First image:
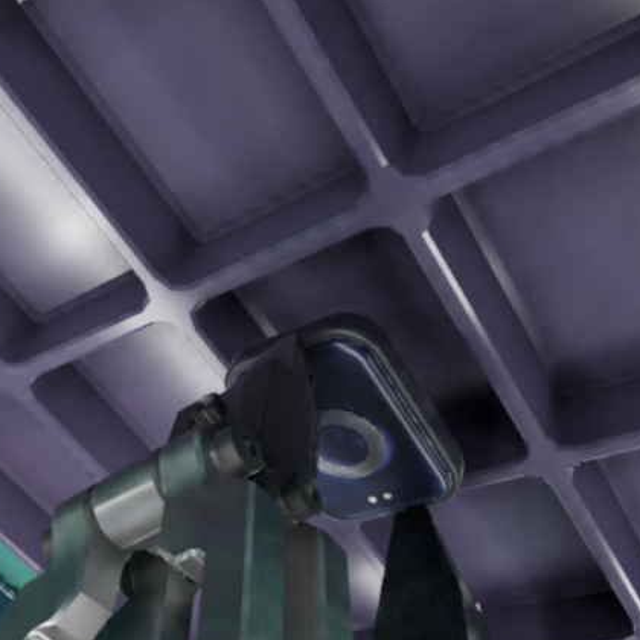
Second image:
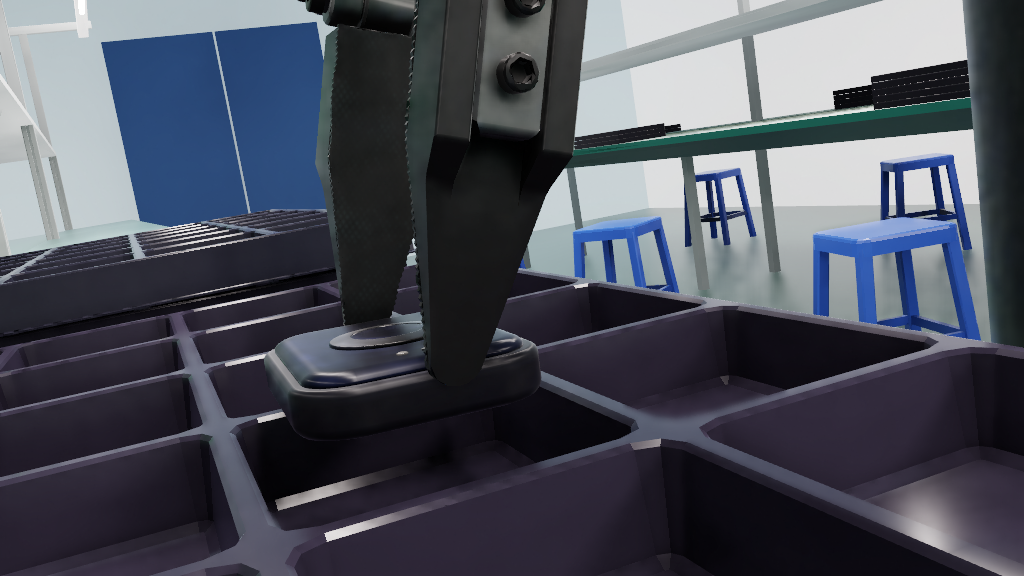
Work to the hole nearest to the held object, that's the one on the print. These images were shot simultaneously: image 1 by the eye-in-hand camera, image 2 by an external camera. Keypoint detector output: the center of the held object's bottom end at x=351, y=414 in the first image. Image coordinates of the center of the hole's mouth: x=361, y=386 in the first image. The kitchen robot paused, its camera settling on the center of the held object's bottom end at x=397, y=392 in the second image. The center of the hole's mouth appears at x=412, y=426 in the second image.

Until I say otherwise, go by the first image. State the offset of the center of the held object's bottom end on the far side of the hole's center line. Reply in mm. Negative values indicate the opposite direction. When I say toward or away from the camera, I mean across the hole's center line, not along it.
2.6
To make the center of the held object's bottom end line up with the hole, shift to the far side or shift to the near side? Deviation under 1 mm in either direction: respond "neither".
near side
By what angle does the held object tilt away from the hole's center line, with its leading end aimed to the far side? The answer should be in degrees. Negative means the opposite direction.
1
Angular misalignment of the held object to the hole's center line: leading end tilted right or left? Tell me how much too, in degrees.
1° left
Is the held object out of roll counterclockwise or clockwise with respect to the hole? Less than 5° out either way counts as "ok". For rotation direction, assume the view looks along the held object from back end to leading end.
ok
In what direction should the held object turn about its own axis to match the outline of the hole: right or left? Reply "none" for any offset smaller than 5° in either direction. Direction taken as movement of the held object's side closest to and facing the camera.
none
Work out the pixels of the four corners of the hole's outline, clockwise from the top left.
x=181, y=310, x=392, y=216, x=536, y=460, x=338, y=508
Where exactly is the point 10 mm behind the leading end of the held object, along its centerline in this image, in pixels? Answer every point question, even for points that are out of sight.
x=340, y=443
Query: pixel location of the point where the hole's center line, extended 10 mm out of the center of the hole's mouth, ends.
x=350, y=414
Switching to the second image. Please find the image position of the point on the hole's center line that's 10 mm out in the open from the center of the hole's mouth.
x=402, y=371
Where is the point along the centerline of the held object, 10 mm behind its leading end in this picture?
x=388, y=335
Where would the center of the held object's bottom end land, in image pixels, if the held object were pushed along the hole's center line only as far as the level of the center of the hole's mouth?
x=404, y=431
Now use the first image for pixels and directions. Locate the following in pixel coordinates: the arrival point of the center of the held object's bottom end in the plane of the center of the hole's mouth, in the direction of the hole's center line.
x=358, y=394
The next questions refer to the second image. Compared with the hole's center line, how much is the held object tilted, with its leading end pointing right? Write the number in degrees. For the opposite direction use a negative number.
-2
